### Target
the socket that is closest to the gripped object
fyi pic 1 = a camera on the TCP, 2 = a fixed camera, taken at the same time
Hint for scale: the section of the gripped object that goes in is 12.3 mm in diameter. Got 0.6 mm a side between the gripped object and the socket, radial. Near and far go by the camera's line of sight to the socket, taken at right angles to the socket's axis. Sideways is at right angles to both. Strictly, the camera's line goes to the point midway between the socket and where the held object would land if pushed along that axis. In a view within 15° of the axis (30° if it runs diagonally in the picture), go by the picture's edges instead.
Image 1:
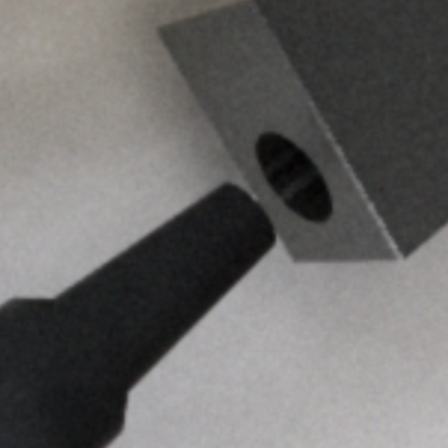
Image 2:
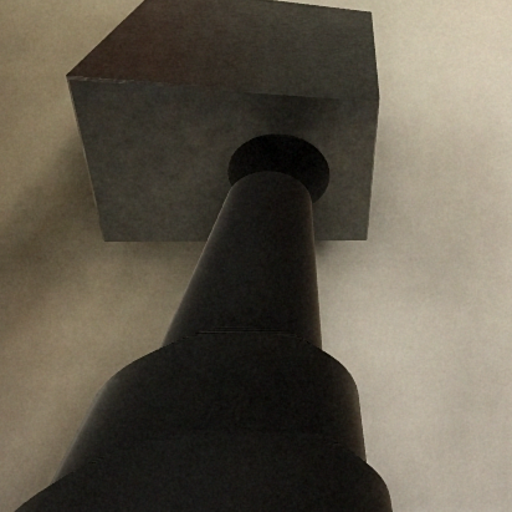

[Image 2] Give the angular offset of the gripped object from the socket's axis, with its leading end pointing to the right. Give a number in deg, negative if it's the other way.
-1
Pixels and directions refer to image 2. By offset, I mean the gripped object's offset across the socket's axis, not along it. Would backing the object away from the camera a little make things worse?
No
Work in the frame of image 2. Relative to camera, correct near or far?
Far
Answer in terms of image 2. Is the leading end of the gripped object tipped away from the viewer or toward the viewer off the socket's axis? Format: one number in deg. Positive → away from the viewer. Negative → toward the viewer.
0
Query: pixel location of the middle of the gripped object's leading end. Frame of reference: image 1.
(247, 216)
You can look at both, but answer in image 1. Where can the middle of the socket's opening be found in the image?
(293, 177)
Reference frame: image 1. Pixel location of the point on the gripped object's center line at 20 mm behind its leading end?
(126, 314)
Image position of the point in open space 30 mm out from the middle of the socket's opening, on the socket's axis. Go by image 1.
(113, 317)
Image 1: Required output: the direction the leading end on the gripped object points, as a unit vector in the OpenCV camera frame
[0.71, -0.56, 0.42]
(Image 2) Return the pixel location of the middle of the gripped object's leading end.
(270, 203)
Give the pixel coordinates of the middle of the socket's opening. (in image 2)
(280, 174)
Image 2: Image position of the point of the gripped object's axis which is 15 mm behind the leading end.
(255, 289)
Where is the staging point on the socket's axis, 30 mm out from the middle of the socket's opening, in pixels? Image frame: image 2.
(247, 347)
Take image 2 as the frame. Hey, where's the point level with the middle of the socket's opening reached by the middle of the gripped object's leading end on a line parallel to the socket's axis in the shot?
(278, 164)
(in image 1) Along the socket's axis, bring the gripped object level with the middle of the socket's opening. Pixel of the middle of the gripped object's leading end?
(299, 175)
